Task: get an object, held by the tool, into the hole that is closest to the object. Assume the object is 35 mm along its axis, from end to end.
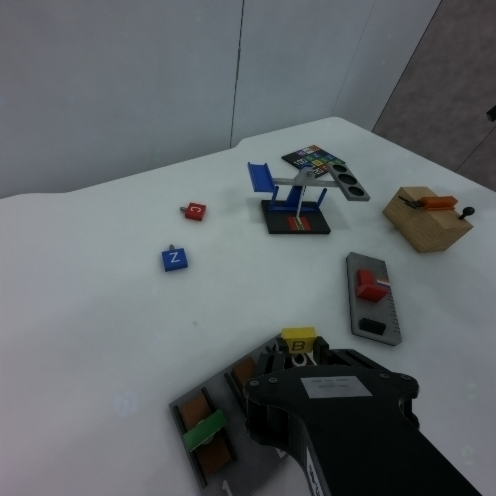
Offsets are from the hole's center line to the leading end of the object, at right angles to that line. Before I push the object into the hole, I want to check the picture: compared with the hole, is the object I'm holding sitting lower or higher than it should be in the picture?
higher
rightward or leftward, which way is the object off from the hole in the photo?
leftward
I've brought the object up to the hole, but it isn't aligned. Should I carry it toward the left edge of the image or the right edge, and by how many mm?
The right edge, 4.8 mm
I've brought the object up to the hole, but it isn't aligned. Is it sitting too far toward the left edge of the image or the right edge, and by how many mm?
The left edge, 4.8 mm
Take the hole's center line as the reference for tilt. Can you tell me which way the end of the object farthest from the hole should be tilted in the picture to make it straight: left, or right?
Right
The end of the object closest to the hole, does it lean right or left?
It leans right.
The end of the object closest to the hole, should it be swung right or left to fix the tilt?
It should be swung left.
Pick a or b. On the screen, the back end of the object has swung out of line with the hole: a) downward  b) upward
b
